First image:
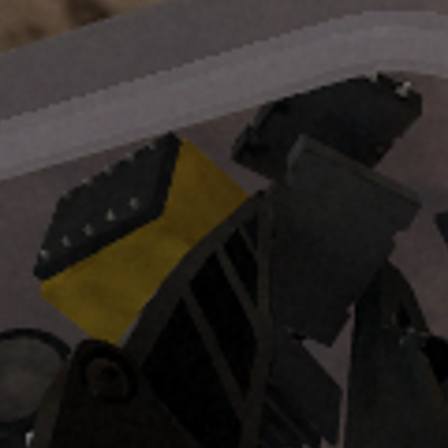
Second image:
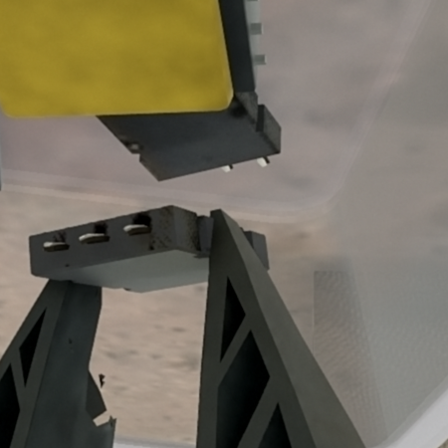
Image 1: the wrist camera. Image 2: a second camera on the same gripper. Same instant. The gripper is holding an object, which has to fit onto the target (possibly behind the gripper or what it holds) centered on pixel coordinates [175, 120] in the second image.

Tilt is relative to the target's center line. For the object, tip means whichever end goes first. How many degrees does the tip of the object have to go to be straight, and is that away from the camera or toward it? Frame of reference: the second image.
18°, away from the camera
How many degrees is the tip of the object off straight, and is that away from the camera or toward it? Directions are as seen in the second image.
18°, toward the camera
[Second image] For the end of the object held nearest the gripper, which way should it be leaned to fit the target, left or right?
left
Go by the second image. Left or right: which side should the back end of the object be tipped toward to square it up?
Left
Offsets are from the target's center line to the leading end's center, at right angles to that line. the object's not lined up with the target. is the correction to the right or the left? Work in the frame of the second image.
to the right
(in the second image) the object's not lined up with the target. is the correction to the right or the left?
to the right
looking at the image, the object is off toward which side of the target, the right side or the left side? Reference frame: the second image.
the left side
